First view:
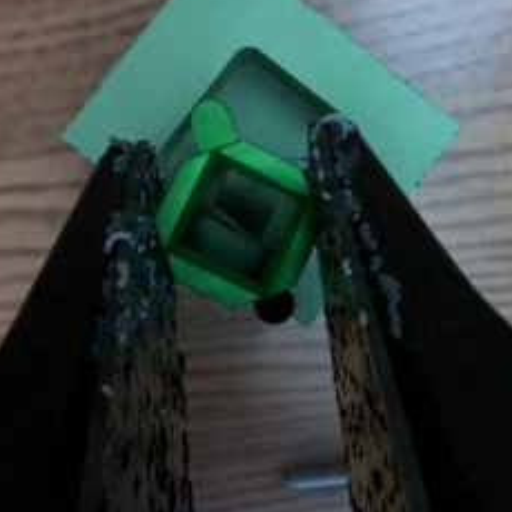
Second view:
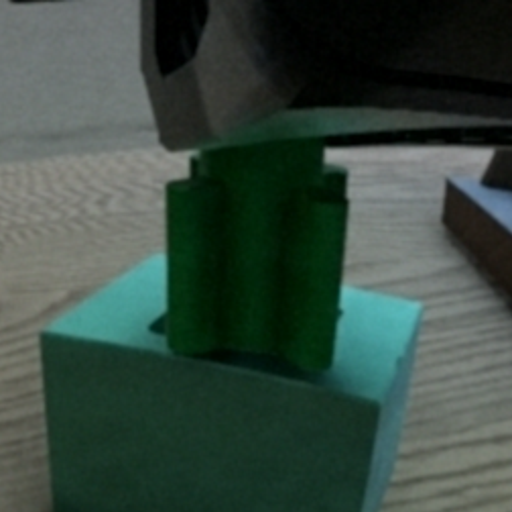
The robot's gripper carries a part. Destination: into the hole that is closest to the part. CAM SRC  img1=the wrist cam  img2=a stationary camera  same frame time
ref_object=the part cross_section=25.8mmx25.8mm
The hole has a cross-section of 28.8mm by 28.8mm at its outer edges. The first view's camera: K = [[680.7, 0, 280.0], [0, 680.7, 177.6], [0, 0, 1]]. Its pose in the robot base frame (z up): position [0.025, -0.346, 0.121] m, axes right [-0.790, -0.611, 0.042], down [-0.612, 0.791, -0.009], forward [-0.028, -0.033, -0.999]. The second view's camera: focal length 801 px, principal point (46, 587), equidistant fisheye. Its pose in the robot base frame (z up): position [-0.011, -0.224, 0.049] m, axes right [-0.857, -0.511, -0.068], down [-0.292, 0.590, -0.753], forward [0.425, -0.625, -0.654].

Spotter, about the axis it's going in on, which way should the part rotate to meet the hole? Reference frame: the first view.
Clockwise
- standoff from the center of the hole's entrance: 2.2 mm

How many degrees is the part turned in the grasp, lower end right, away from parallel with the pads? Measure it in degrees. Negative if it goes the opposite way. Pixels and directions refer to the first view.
0.3

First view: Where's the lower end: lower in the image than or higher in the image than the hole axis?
lower

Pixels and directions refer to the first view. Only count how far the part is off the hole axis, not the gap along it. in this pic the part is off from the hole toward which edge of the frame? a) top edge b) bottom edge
b
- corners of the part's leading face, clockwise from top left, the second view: (192, 292), (336, 309), (332, 374), (162, 353)
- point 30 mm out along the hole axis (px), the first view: (262, 137)
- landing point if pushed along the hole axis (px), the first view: (245, 202)
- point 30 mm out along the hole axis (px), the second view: (256, 149)
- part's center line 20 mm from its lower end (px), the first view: (243, 209)

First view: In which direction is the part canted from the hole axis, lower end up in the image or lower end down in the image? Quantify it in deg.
1.3° up

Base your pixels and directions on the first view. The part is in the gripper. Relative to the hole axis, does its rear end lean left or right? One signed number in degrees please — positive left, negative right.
0.5
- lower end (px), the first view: (245, 203)
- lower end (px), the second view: (256, 328)

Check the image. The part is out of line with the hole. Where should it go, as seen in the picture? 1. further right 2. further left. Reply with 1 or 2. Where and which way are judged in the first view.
1

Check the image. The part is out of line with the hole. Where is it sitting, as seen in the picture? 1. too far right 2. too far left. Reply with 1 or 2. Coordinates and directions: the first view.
2
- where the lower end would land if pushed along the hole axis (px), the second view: (255, 341)
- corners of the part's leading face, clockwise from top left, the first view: (212, 107), (340, 170), (278, 298), (149, 236)
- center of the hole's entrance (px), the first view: (259, 148)

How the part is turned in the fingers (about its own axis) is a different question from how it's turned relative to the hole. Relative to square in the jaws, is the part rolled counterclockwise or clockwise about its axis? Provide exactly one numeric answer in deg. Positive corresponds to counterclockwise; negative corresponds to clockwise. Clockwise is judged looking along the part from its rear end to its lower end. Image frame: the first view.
-32.4
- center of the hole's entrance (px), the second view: (250, 317)
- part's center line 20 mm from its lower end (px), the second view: (261, 211)

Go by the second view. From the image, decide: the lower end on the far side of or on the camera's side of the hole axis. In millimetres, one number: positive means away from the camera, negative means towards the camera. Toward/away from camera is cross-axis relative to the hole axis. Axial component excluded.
-10.2

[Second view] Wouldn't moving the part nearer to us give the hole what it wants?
No

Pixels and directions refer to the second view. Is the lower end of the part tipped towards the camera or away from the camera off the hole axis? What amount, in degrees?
1.4° away

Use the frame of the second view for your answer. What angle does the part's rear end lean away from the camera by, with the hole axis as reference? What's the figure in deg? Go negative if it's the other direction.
-1.4
